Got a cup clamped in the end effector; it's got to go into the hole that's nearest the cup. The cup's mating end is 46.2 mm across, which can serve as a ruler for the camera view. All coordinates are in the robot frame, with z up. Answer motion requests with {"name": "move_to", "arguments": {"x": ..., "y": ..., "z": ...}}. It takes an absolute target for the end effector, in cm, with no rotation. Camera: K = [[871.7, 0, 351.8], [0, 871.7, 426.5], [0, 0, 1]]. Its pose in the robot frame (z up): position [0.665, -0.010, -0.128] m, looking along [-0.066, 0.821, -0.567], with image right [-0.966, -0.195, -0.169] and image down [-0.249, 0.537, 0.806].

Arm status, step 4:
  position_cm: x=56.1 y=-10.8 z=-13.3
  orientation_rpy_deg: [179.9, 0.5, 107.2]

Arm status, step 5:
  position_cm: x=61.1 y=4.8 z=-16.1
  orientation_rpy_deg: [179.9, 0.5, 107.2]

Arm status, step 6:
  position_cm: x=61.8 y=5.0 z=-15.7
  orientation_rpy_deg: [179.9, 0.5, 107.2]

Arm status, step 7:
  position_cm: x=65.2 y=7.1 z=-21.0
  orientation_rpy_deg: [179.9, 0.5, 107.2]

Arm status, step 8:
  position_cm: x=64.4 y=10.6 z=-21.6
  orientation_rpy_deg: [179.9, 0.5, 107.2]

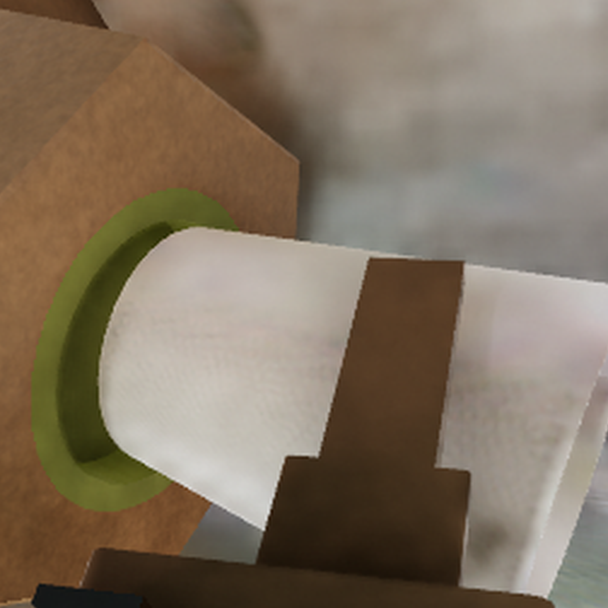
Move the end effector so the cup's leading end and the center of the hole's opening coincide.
{"name": "move_to", "arguments": {"x": 64.7, "y": 10.9, "z": -21.5}}
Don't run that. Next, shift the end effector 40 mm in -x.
{"name": "move_to", "arguments": {"x": 60.4, "y": 10.6, "z": -21.6}}
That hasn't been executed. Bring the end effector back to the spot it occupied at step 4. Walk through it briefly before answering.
Now at x=64.4 y=10.6 z=-21.6
Move by x=-8.3 y=-21.4 z=8.3
x: 64.4 - 8.3 = 56.1
y: 10.6 - 21.4 = -10.8
z: -21.6 + 8.3 = -13.3
Answer: {"name": "move_to", "arguments": {"x": 56.1, "y": -10.8, "z": -13.3}}
